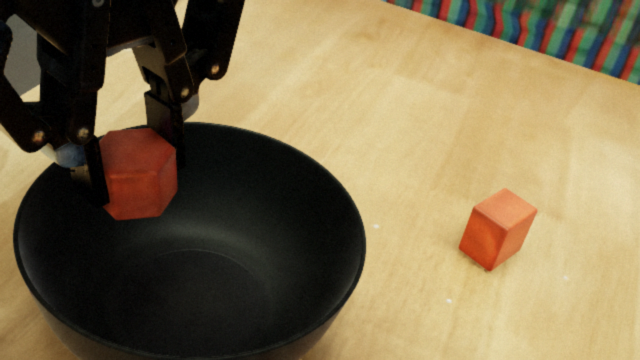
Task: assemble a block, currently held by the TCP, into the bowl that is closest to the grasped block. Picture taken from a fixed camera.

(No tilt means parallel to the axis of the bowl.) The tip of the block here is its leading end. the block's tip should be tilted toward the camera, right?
yes
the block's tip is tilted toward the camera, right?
no
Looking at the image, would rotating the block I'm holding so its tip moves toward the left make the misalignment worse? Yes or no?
No
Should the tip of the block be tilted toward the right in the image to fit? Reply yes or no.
no
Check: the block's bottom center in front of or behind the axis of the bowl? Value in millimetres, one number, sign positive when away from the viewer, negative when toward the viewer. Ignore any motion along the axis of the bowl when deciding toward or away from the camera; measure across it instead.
7.6
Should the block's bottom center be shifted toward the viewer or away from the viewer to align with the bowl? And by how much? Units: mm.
7.6 mm toward
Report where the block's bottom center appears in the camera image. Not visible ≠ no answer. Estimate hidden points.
(136, 195)
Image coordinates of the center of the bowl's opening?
(199, 218)
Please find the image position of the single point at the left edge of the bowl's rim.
(20, 213)
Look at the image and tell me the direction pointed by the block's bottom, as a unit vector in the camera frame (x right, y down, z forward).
[-0.11, 0.76, 0.65]
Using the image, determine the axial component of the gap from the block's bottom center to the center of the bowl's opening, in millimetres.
7.1
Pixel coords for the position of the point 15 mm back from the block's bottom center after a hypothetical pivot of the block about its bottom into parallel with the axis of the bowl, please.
(136, 171)
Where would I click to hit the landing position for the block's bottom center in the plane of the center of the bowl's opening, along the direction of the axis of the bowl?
(136, 206)
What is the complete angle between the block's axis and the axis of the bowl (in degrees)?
4
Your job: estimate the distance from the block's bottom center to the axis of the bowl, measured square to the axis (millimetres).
31.7
